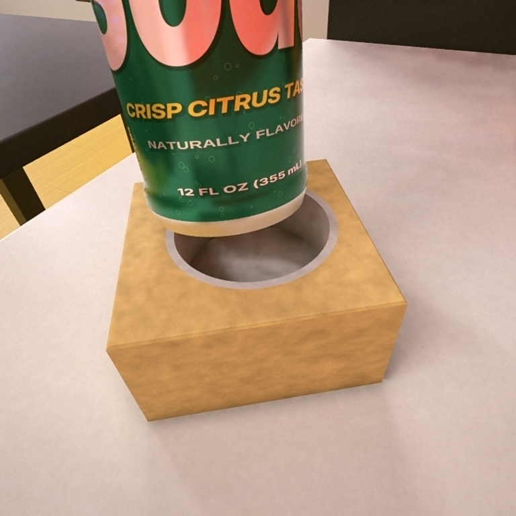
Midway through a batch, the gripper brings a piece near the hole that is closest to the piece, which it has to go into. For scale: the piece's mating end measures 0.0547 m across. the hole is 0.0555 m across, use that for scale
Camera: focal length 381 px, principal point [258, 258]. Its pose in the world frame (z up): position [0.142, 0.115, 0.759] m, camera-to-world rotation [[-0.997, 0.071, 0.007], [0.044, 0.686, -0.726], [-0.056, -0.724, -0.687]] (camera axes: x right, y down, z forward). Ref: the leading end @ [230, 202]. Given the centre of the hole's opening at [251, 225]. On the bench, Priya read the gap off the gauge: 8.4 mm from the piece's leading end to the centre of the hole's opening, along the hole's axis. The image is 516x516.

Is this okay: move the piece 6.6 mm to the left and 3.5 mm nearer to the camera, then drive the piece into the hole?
Not yet. That move goes the wrong way. Tilt the piece's top 12° nearer to the camera, pivoting on its leading end. Shift the piece 6.6 mm to the right and 3.5 mm nearer to the camera. Then push it straight in.
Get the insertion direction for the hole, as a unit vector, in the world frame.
[0.00, 0.00, -1.00]
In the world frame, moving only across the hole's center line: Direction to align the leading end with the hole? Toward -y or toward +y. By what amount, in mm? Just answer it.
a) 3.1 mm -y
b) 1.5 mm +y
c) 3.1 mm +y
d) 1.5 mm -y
c
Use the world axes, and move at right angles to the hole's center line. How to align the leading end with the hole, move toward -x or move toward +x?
-x
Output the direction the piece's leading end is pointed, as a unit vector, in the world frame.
[-0.04, 0.21, -0.98]
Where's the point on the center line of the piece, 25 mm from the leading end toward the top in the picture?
[218, 129]
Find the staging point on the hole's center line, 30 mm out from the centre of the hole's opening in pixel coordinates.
[244, 148]
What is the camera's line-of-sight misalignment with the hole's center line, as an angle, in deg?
52
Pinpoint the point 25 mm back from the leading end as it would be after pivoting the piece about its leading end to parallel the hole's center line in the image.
[221, 134]
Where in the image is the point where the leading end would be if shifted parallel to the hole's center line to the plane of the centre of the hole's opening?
[232, 221]
